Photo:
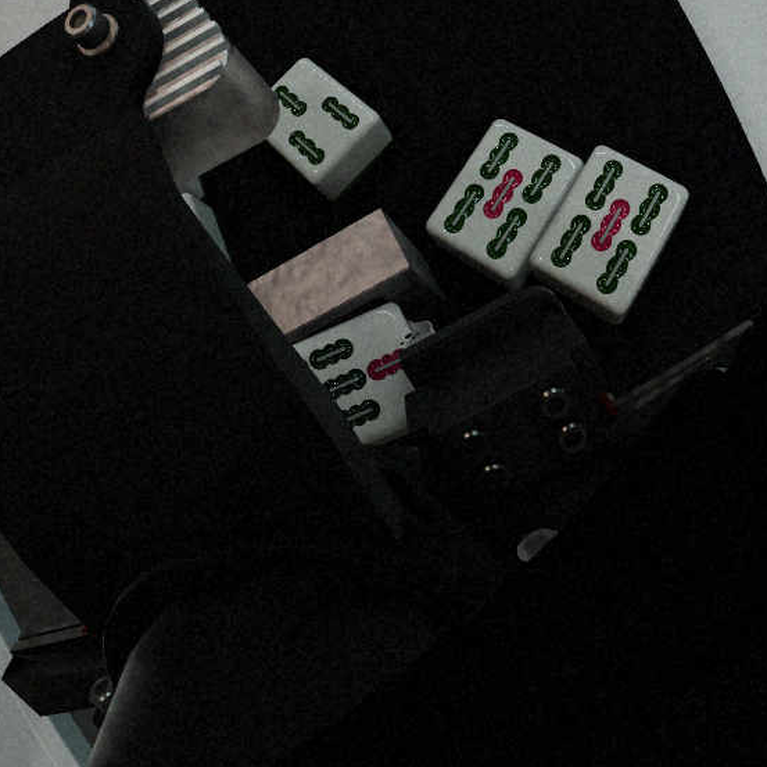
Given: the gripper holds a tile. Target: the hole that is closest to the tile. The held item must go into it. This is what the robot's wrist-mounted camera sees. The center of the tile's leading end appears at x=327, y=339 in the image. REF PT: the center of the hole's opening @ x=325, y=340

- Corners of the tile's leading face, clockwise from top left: x=247, y=361, x=394, y=297, x=399, y=319, x=267, y=376
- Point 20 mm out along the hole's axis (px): x=351, y=401
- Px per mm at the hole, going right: 3.4
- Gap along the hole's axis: 2 mm
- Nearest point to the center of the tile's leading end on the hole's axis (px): x=327, y=345
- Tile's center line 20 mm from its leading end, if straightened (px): x=354, y=402
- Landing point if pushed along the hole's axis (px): x=325, y=334

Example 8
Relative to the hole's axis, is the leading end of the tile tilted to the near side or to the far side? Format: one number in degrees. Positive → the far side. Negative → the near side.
-1.0

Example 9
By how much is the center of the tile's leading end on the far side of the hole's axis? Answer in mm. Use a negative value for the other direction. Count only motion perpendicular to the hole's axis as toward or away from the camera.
-5

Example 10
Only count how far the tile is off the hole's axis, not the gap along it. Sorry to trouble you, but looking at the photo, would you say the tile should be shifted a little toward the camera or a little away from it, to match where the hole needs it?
away

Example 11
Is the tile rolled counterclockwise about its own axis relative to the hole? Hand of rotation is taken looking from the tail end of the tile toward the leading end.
No

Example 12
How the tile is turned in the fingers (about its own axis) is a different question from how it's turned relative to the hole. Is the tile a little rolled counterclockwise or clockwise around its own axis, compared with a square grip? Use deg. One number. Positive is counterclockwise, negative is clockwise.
-12.5

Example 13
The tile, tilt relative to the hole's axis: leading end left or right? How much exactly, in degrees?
Right, 0.1 degrees

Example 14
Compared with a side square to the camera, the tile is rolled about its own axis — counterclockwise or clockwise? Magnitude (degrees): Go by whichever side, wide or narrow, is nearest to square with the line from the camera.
Counterclockwise, 3.5 degrees
